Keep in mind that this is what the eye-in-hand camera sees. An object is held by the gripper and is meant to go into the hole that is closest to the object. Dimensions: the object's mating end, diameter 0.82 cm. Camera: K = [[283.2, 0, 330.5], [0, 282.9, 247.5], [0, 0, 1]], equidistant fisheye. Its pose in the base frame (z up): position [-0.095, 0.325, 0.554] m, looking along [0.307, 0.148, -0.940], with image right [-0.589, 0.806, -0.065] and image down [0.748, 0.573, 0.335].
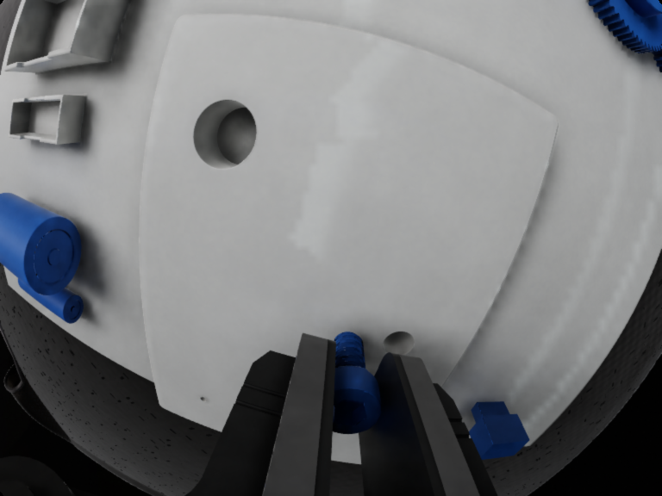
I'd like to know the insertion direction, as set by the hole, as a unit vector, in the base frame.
[0.00, 0.00, -1.00]

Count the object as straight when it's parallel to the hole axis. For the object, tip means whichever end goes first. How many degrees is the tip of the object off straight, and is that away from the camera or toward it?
9°, away from the camera

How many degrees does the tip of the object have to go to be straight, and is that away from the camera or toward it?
9°, toward the camera

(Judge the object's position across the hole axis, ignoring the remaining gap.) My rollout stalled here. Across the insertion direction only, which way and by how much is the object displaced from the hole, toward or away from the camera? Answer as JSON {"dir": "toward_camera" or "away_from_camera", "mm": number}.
{"dir": "toward_camera", "mm": 3.9}

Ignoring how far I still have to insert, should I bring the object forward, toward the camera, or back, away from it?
I should bring it back.

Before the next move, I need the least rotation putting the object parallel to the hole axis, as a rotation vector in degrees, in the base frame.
[-5, 8, 0]

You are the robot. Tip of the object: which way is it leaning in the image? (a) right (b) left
b

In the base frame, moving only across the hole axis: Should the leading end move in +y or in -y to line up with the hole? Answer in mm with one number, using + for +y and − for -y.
12.8
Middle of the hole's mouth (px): [398, 344]
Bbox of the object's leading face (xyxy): [333, 331, 363, 356]
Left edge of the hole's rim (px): [383, 346]
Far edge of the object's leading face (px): [350, 356]
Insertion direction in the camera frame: [0.07, -0.34, 0.94]
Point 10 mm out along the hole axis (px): [403, 367]
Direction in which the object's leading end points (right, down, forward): [0.05, -0.17, 0.98]
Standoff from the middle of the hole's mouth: 2.1 mm
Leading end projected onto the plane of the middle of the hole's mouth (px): [348, 339]
